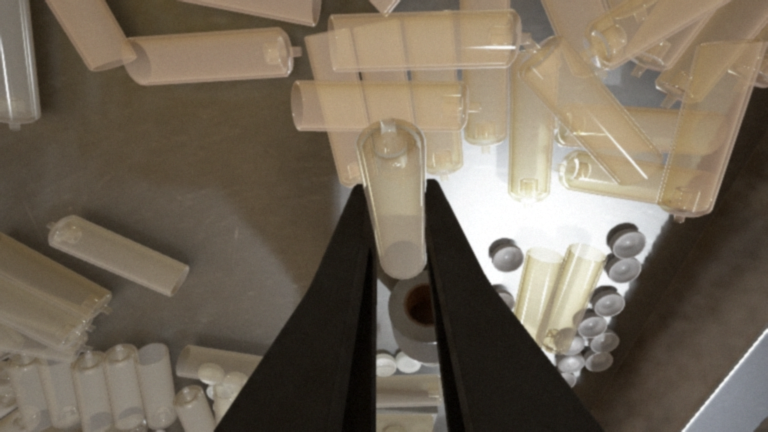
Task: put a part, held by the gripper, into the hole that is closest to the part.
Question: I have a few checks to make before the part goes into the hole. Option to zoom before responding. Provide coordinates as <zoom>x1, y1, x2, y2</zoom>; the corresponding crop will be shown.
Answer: <zoom>270, 90, 540, 360</zoom>
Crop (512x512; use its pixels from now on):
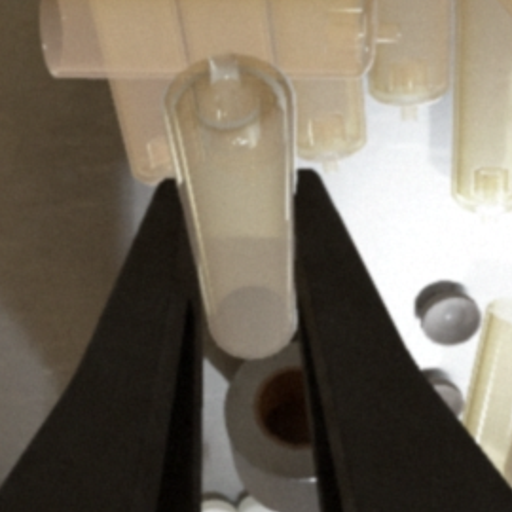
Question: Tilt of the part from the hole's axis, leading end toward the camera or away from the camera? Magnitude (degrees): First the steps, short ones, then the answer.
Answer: Leading end at [252, 319]
50 mm back along its center line: [225, 87]
If it were straight, that would be at [223, 65]
The difference has a component of 21.6 px toward the camera
At about 5.92 px/mm, that's 21.6 / 5.92 = 3.6 mm
Its rear end leans asin(3.6 / 50) = 4° that way, so its leading end points away from the camera
So: Away, 4 degrees
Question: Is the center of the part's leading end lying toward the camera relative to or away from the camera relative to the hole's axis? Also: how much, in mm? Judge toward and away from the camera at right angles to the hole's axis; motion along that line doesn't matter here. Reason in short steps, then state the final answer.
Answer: Leading end at [252, 319], hole at [298, 406]
Gap along the axis ≈ 25.8 mm
Pushed straight in, it lands at [261, 392]
Its miss has a component of 15.5 px away from the camera
Scale that way ≈ 4.88 px/mm
Offset = 15.5 / 4.88 = 3.2 mm
So: Away, 3.2 mm
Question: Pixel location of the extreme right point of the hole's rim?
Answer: [339, 403]
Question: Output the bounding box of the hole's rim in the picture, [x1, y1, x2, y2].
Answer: [258, 370, 339, 444]
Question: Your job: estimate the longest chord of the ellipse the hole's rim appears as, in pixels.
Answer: 81 px
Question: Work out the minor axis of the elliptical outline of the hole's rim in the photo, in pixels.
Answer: 74 px
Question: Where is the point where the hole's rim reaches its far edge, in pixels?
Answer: [295, 369]
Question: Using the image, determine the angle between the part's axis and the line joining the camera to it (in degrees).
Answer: 29 degrees
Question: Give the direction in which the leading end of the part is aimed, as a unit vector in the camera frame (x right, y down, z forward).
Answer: [0.10, 0.57, 0.81]
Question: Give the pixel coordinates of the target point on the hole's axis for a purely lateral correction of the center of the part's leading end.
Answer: [296, 333]
